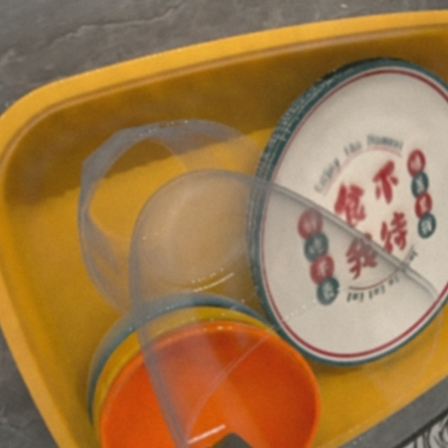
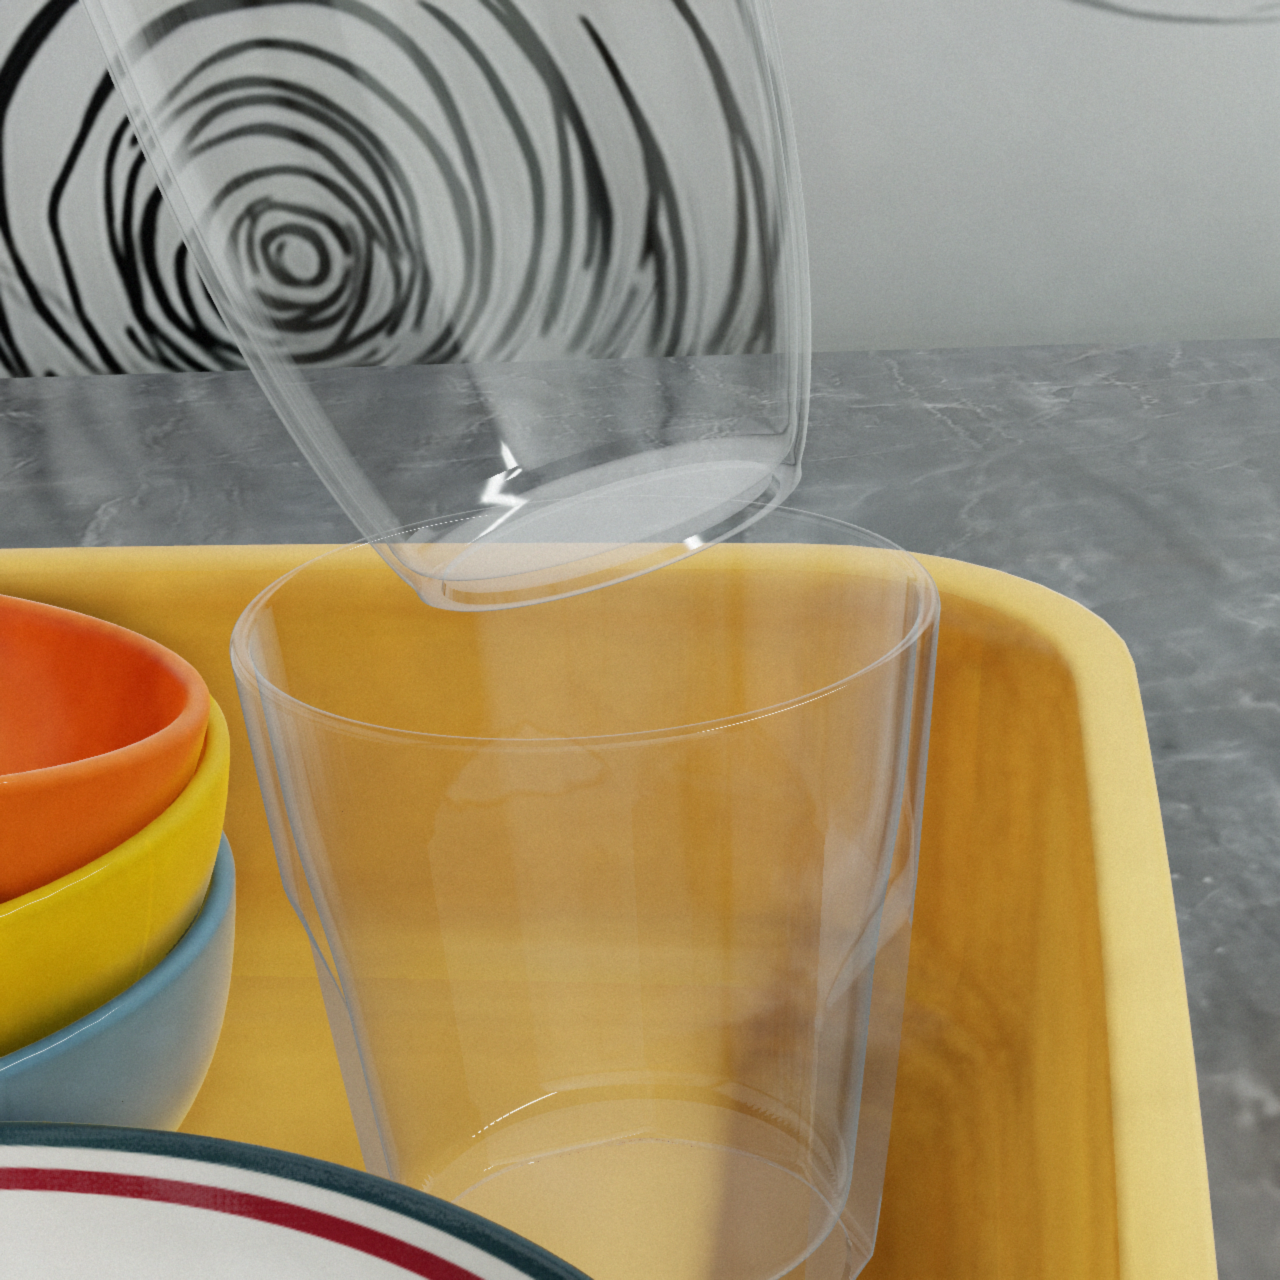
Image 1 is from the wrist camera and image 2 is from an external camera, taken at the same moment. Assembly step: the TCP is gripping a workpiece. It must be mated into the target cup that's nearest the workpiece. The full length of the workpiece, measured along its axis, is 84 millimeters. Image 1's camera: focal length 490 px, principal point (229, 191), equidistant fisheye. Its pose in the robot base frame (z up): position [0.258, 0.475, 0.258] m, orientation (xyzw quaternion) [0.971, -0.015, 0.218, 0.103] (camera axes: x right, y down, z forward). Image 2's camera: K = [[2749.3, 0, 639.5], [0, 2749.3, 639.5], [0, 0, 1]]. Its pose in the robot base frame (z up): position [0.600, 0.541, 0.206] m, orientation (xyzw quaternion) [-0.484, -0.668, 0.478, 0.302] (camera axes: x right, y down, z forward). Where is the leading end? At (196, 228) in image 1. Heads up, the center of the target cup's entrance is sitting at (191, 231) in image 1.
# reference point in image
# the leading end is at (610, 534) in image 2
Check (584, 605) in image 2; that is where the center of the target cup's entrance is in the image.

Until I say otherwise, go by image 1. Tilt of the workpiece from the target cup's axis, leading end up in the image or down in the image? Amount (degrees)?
up, 15°
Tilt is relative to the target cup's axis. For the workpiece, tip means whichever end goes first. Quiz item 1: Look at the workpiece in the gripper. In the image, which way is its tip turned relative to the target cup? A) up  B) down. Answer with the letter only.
A
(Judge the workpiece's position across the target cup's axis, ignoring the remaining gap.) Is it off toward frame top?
Yes
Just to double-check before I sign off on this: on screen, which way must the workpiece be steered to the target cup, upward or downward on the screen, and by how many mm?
Downward, 3.4 mm
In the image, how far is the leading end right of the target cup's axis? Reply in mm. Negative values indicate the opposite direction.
-1.2
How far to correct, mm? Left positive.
-1.2 mm
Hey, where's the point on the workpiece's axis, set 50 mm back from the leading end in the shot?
(262, 316)
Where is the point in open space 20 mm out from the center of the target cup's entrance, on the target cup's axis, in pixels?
(211, 246)
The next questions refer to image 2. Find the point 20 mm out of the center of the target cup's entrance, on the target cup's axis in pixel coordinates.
(572, 442)
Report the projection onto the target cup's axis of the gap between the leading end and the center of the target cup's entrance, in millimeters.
8.6 mm
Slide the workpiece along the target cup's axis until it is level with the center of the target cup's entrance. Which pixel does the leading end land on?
(614, 603)
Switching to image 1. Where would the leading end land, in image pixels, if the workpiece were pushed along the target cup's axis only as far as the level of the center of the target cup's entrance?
(187, 222)
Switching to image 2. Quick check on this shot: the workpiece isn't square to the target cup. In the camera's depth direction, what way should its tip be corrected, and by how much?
Away from the camera, 5°
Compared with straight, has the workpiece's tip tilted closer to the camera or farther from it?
Closer to the camera.
